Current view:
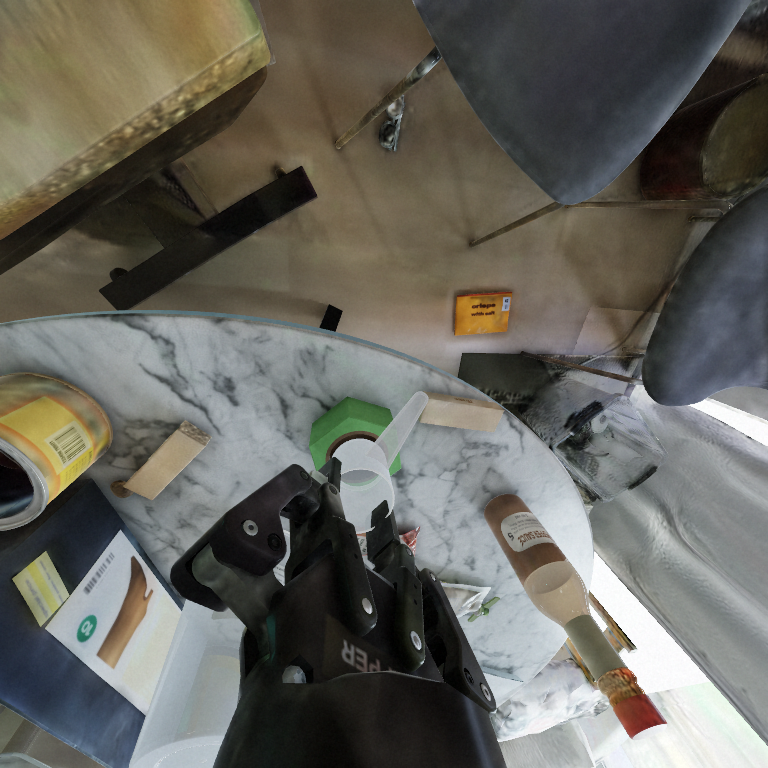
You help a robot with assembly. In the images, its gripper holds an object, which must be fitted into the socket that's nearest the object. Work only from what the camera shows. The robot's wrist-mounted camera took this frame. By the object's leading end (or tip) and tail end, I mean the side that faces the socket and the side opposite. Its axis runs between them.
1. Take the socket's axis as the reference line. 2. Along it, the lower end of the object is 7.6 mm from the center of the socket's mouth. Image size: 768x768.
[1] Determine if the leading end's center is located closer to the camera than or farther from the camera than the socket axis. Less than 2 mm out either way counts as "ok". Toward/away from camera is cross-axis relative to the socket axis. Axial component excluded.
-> ok

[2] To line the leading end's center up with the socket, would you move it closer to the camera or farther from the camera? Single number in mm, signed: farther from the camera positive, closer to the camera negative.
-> 0.3

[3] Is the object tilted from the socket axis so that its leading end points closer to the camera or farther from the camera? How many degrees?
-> 11.4° farther

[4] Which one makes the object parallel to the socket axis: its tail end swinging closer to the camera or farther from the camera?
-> farther

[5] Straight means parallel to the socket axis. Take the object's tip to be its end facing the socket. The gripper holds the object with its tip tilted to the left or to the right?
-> The tip is tilted to the right.

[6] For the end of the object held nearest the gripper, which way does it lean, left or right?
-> left

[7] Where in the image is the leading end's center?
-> (358, 463)

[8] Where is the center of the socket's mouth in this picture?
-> (357, 458)

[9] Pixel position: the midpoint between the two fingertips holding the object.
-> (353, 488)

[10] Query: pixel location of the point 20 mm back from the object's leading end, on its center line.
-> (358, 477)

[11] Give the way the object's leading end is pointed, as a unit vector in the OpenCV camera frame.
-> [-0.09, -0.23, 0.97]

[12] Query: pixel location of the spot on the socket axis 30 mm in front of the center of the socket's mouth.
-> (360, 484)

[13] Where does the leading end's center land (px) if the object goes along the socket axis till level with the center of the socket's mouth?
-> (358, 457)

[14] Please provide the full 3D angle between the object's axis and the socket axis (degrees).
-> 11.7
